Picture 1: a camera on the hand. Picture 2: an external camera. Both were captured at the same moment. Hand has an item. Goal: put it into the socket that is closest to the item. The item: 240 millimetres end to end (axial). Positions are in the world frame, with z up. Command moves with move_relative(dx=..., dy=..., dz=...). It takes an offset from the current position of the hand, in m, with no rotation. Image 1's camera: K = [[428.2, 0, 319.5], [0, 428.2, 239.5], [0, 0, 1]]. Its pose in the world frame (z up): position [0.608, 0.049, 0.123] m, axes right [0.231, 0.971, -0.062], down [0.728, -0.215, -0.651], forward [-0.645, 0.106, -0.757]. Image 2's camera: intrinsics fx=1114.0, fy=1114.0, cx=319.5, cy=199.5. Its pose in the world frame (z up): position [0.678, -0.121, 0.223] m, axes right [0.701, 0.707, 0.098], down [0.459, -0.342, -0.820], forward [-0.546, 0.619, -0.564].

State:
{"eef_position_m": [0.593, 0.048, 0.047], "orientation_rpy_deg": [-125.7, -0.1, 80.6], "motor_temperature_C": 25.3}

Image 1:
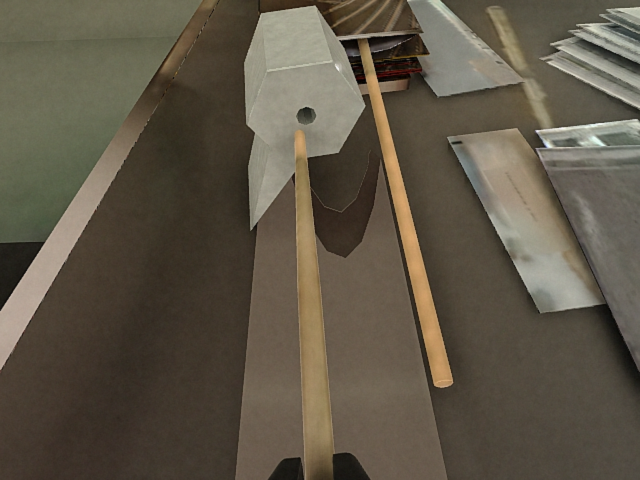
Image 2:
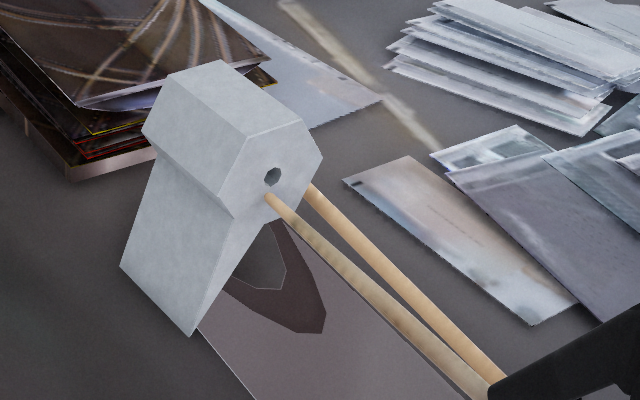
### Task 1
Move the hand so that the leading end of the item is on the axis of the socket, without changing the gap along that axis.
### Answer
move_relative(dx=0.000, dy=0.003, dz=0.005)
